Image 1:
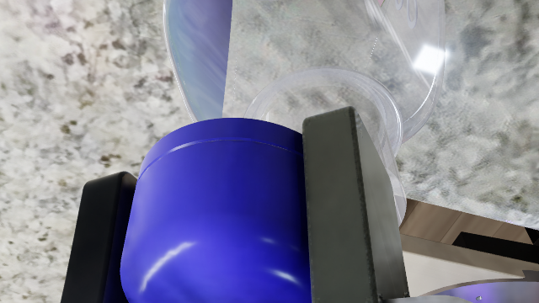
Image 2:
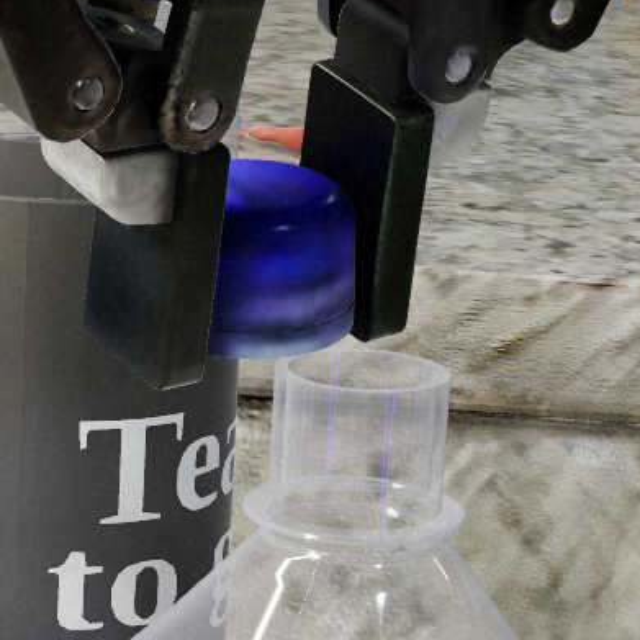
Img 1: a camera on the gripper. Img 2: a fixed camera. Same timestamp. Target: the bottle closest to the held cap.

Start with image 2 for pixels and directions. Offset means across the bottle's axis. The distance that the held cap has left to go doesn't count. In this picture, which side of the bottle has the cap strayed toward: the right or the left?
It has strayed toward the left.

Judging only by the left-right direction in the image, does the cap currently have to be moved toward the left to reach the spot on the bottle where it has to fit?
No

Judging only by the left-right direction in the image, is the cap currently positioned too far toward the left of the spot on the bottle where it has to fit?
Yes

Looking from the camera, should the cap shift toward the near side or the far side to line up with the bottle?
Near side

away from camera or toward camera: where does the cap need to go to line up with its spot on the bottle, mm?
toward camera, 6 mm

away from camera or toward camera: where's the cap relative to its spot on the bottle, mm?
away from camera, 6 mm

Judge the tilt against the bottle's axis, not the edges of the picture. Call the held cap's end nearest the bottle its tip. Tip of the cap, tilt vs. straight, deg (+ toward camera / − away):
-9°

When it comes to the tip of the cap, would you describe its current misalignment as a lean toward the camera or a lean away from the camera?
Away

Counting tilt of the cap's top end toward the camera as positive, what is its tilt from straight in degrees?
9°
